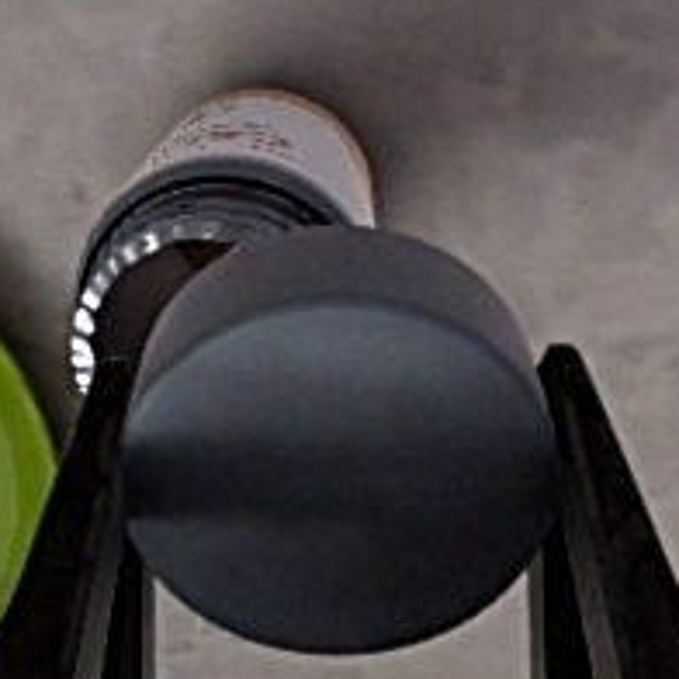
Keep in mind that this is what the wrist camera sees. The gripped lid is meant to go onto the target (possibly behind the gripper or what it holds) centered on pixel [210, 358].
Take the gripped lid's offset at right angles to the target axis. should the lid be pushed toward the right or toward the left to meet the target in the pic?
toward the left
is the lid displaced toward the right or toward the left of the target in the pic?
toward the right
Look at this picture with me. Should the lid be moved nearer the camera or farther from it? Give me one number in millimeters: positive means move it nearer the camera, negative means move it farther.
-6.2 mm
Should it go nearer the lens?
No
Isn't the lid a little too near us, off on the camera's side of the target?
Yes
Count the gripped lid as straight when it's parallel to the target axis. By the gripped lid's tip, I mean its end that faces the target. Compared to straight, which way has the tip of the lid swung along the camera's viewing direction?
Toward the camera
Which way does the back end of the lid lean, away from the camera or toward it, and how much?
Away from the camera, 7.5 degrees.
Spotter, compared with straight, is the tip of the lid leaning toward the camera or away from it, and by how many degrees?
Toward the camera, 7.5°
